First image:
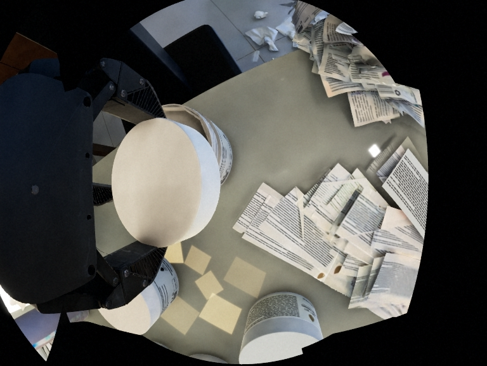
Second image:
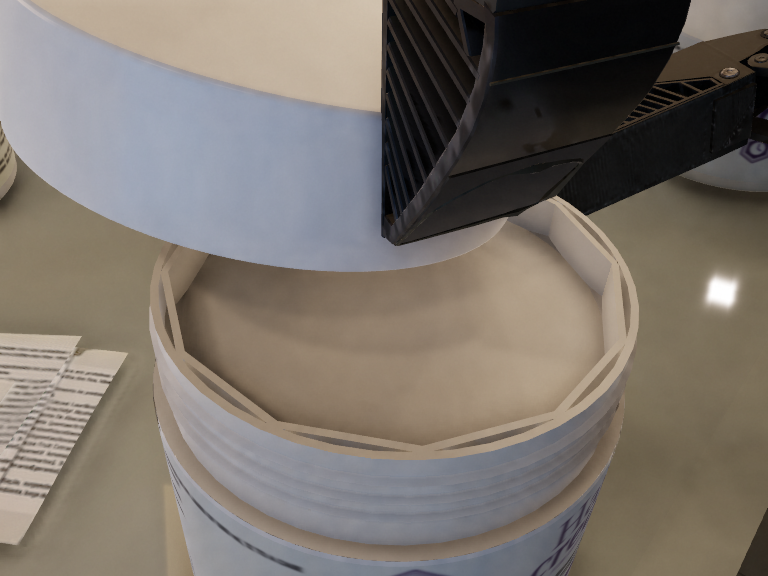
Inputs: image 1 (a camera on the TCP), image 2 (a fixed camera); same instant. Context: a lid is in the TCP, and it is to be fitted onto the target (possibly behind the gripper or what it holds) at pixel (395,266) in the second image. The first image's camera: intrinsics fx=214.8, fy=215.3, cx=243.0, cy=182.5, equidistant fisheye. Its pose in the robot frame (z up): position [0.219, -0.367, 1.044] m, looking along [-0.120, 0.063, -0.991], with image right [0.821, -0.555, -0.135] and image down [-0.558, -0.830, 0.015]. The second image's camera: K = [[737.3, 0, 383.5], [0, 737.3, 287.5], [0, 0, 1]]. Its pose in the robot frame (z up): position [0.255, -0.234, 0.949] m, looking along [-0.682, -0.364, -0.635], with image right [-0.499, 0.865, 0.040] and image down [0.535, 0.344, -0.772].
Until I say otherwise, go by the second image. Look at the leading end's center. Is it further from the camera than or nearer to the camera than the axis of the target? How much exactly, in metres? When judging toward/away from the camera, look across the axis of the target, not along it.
Further, 0.0226 m
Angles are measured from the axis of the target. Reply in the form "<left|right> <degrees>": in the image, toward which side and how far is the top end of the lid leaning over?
right 12
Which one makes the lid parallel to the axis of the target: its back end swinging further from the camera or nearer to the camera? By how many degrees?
Nearer, 5°
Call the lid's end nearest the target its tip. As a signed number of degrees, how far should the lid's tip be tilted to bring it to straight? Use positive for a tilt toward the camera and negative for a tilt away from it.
-5°
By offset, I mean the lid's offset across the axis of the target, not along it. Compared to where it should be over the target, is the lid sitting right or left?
left
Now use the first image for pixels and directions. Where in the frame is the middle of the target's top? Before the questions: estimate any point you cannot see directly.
[165, 150]
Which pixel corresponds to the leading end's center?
[168, 182]
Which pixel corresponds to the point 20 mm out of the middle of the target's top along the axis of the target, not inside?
[154, 147]
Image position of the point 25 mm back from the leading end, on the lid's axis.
[148, 182]
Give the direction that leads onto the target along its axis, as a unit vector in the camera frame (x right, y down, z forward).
[0.13, -0.01, 0.99]
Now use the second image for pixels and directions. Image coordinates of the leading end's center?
[276, 131]
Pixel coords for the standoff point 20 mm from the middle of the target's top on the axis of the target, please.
[401, 179]
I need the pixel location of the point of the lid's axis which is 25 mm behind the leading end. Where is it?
[297, 8]
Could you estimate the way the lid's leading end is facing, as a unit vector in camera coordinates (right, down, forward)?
[-0.24, 0.81, 0.54]
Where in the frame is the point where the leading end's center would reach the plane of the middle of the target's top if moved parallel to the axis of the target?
[280, 203]
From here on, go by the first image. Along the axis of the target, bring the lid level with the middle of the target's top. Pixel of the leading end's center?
[177, 182]
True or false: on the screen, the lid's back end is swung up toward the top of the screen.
False
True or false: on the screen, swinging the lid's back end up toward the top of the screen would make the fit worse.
False
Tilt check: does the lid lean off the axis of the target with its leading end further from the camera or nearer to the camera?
Nearer
